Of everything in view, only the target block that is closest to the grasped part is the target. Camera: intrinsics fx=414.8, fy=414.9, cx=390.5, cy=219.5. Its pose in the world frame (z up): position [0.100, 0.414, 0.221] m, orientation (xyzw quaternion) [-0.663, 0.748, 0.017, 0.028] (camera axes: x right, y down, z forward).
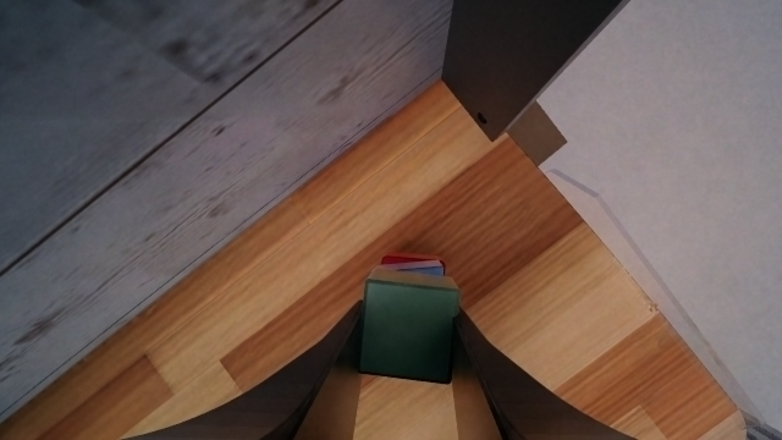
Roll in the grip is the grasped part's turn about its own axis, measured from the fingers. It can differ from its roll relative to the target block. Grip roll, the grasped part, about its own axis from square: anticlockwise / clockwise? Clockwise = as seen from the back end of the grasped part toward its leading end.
clockwise
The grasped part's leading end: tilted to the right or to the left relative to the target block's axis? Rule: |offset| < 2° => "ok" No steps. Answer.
ok
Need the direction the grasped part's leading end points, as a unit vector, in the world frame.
[0.01, 0.01, -1.00]
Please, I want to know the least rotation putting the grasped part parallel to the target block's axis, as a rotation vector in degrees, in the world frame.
[0, 1, 0]
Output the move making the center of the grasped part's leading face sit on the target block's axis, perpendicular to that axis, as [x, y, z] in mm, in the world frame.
[0.1, 0.2, 0.0]
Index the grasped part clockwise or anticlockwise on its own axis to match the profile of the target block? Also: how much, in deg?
anticlockwise, 11°
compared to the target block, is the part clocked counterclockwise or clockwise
clockwise
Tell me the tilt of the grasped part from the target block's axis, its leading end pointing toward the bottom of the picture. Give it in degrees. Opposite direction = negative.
-1
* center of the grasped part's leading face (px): (408, 311)
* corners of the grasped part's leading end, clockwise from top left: (374, 267), (452, 276), (444, 354), (365, 345)
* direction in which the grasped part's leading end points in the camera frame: [0.05, 0.00, 1.00]
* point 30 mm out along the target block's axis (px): (407, 325)
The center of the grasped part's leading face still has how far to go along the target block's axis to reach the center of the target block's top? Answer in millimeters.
Unclear when looking along the axis: roughly 0 to 16 mm. A look from the side would settle it.
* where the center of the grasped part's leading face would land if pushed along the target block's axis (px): (409, 306)
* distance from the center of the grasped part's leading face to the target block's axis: 0 mm
